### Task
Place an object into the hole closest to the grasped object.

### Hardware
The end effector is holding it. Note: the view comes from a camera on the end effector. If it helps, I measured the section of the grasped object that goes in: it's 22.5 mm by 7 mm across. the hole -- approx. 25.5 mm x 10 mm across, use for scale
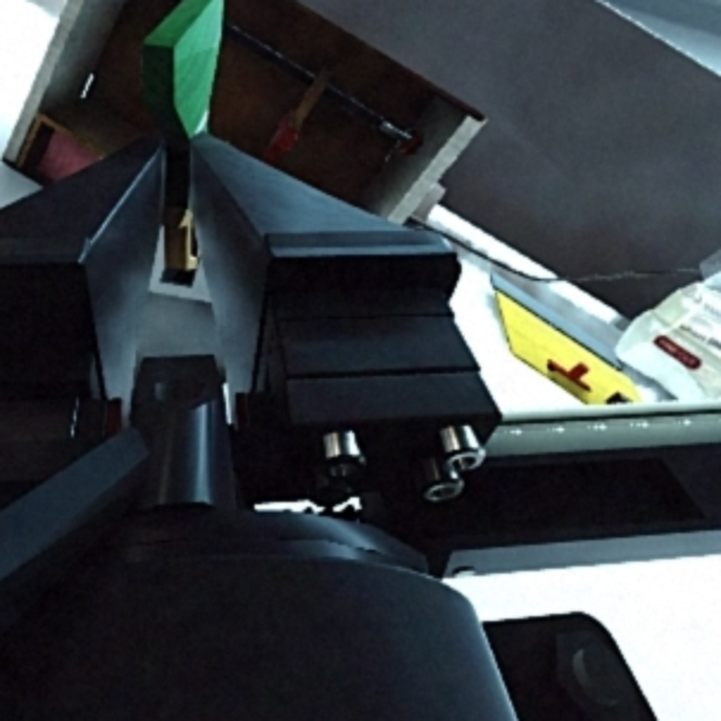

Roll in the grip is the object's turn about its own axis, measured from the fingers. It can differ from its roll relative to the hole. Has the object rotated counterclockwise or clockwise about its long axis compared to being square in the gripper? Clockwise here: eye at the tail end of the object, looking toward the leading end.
Clockwise

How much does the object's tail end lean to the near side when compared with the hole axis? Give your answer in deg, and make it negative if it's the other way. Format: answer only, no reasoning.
1

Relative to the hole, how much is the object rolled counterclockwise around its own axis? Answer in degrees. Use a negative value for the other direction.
-2

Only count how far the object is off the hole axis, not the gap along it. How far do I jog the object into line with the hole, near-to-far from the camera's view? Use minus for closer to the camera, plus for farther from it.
+11.2 mm
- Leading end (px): (186, 266)
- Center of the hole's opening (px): (185, 254)
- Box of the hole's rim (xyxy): [161, 228, 207, 284]
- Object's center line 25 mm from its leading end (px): (186, 209)
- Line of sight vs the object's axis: 42 deg
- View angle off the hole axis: 45 deg
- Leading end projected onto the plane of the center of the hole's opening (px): (186, 278)
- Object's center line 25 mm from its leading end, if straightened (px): (186, 208)
